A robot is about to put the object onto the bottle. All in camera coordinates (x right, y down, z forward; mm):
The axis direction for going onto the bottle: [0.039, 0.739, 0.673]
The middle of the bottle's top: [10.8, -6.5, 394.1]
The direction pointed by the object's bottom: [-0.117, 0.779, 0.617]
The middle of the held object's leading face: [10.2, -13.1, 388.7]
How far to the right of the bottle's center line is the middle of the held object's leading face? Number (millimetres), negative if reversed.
0

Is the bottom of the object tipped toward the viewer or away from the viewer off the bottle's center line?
toward

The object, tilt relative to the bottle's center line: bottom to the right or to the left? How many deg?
left, 9 deg

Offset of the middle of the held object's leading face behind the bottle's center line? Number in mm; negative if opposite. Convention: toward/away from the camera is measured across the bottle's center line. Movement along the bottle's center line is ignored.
0
